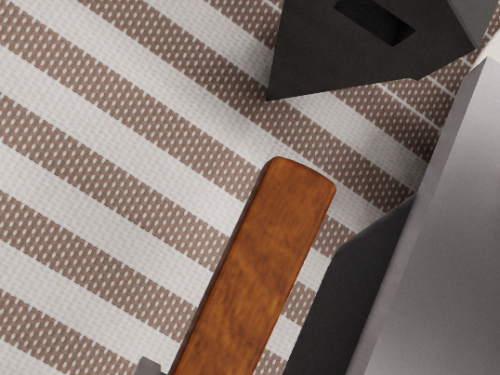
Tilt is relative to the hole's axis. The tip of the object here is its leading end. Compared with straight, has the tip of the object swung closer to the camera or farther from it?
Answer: farther
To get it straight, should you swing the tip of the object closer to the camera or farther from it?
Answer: closer
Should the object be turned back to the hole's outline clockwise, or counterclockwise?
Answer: clockwise
